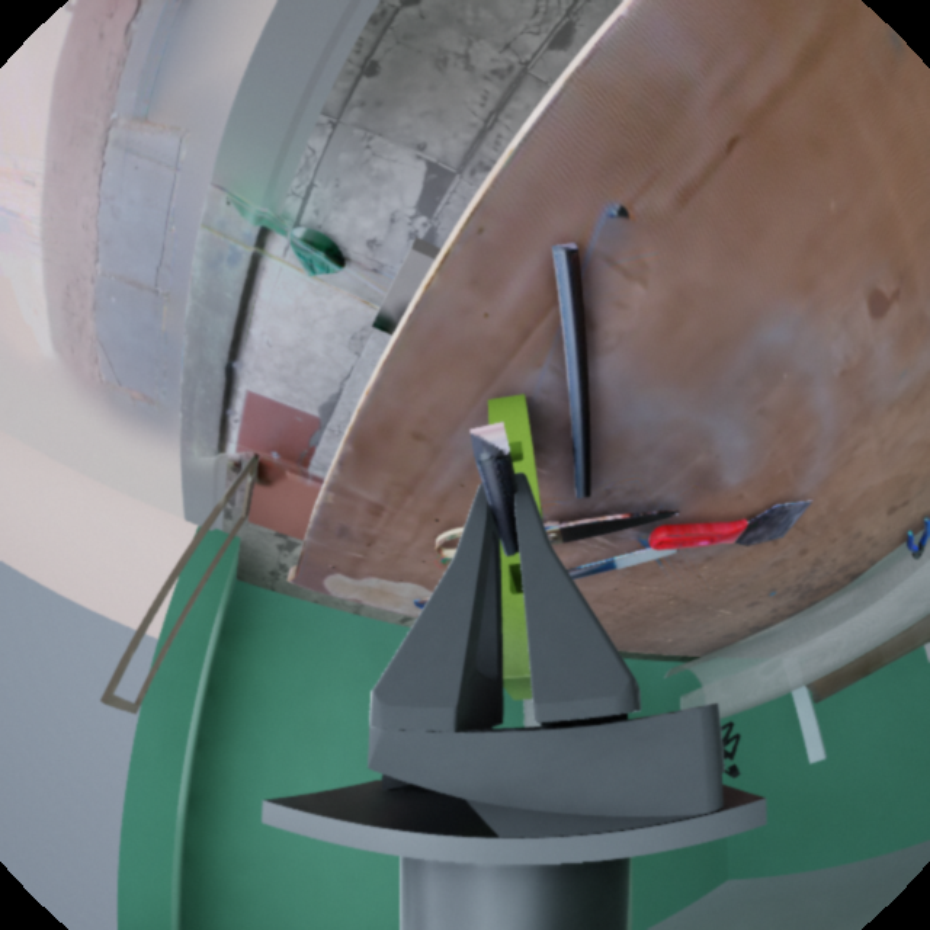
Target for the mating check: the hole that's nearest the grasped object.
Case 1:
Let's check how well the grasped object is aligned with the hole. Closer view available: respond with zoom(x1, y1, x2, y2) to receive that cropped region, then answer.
zoom(440, 460, 620, 640)
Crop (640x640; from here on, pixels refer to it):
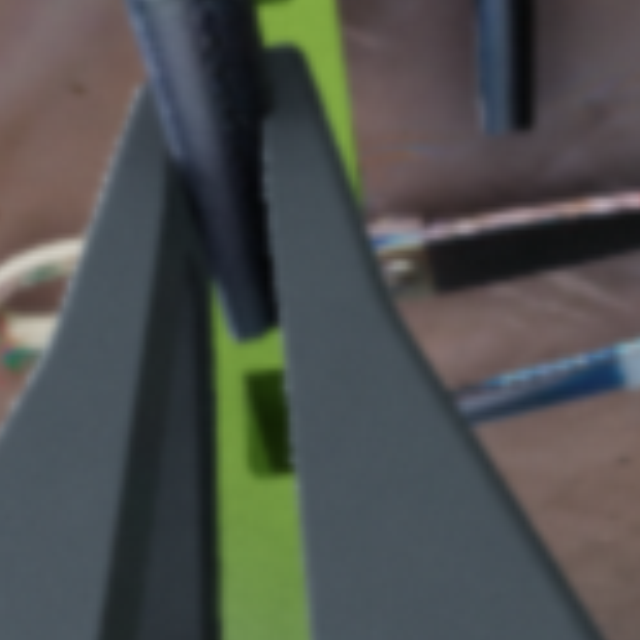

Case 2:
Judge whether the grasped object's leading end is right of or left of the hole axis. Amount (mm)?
right, 0.6 mm

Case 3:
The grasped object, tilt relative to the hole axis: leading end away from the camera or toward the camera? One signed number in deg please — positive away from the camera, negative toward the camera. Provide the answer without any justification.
2.5

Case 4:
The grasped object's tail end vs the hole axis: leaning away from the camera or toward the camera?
toward

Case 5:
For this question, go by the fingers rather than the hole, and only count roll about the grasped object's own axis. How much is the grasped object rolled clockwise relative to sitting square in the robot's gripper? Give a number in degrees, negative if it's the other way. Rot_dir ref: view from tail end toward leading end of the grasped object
-7.1

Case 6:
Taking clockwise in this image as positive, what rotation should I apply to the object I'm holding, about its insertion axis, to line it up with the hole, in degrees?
+6.0°

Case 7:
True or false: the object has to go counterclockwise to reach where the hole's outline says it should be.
False.

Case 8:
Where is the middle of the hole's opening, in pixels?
(291, 420)

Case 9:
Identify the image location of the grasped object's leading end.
(265, 287)

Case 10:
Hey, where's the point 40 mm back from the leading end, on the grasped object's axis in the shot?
(207, 56)

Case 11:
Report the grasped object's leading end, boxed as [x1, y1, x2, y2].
[213, 230, 318, 345]

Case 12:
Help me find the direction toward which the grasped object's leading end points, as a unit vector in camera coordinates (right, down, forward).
[0.21, 0.62, 0.76]

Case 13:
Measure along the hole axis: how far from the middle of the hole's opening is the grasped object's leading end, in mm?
31.8 mm

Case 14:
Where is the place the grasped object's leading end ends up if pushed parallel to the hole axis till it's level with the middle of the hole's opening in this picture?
(296, 419)

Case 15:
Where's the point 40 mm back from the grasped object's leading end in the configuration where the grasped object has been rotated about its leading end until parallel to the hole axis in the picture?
(204, 40)

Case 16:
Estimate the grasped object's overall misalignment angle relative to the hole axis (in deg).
2.5°
